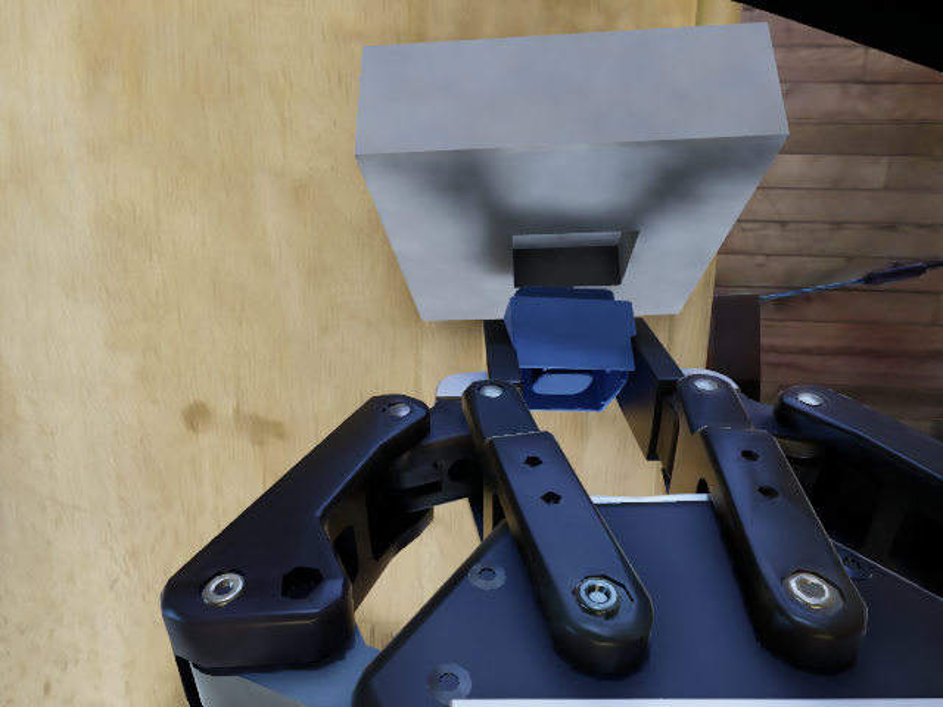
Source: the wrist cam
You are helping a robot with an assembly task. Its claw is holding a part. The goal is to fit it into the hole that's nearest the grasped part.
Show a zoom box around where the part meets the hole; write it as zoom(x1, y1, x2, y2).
zoom(420, 190, 750, 520)
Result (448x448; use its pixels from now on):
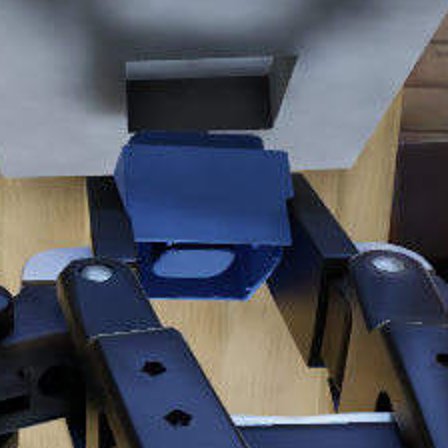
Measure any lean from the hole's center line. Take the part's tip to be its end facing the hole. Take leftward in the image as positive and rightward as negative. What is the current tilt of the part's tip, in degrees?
2°
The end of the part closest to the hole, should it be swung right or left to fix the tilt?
It should be swung right.
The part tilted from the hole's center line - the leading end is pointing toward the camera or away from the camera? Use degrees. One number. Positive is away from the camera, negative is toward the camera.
6
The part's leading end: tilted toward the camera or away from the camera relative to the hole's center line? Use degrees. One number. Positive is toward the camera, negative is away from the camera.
-6
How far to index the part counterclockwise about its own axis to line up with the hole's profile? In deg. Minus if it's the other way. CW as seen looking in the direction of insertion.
11
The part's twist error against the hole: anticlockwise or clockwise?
The twist error is clockwise.
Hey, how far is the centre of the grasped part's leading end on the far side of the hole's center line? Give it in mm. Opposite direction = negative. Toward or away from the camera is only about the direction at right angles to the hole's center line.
0.1
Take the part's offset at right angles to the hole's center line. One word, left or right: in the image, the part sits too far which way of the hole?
left
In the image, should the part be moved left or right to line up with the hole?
Right
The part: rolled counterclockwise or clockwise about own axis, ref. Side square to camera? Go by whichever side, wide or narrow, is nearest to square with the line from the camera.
Clockwise
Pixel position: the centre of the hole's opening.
x=204, y=98
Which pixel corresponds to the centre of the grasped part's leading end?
x=183, y=164
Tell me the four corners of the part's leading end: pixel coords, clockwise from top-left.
x=132, y=128, x=267, y=134, x=227, y=195, x=109, y=192
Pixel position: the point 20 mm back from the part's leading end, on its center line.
x=192, y=255
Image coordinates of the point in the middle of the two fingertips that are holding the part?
x=190, y=217
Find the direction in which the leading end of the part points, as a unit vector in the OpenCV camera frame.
[-0.02, -0.91, 0.42]
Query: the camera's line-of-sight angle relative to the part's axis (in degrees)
62°
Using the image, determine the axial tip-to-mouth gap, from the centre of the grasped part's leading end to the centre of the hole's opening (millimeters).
14.7 mm
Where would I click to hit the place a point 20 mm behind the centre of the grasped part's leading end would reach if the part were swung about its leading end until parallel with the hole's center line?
x=188, y=258
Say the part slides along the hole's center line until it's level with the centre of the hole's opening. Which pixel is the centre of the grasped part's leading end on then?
x=181, y=100
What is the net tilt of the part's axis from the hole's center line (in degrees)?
6°
